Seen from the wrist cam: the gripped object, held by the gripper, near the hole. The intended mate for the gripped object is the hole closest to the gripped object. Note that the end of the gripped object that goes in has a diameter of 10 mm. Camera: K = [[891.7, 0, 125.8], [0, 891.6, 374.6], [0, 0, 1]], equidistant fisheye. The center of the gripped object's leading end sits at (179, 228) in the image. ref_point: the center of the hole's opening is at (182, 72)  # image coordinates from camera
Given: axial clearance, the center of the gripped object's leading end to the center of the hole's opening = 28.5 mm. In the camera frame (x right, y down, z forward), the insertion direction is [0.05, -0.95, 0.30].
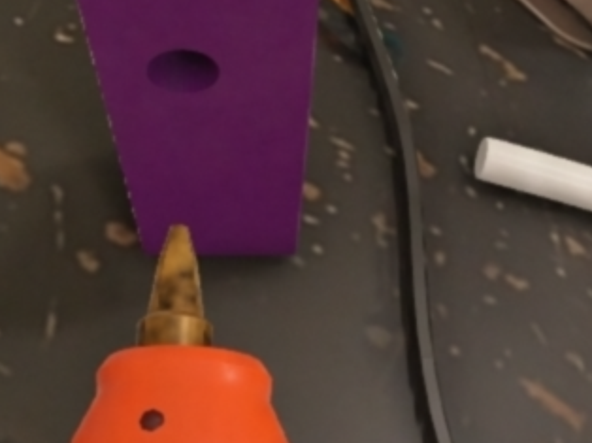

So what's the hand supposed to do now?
Swing the gripped object's back end 4° nearer to the camera, pivoting on its leading end. Shift the gripped object 2 mm further from the camera. Then push it straight in.
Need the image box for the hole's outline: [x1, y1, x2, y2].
[145, 49, 219, 93]
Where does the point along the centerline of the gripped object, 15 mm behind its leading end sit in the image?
(174, 333)
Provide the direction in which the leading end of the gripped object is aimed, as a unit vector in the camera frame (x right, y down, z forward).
[0.06, -0.97, 0.22]
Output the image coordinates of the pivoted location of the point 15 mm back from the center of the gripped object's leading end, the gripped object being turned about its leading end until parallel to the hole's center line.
(175, 330)
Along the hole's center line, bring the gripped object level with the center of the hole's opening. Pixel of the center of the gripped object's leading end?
(183, 62)
